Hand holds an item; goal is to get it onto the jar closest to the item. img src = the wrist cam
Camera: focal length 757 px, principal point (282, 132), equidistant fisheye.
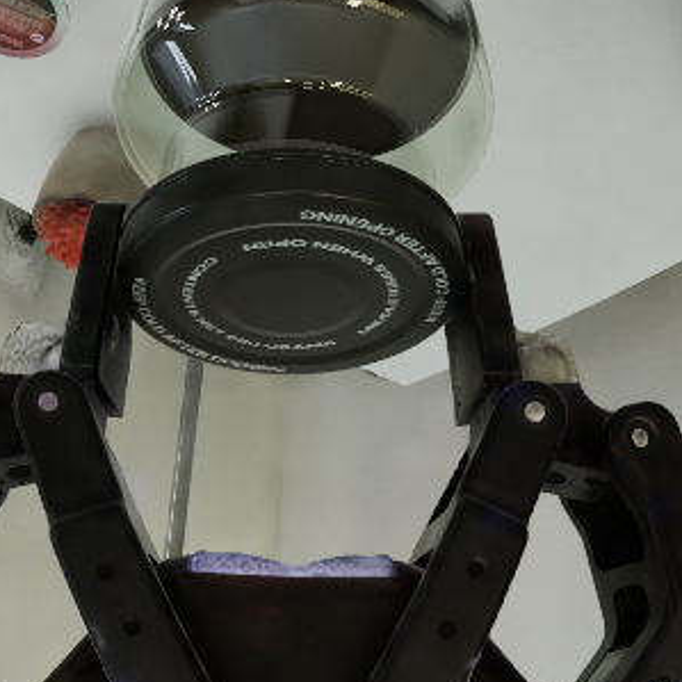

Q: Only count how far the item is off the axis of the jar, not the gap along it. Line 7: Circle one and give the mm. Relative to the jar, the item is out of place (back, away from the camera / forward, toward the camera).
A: Forward, toward the camera, 4.9 mm
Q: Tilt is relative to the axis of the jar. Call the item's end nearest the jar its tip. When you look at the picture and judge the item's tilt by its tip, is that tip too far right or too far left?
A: The tip is too far left.
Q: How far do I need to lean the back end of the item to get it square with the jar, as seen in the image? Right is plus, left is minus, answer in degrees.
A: -3°
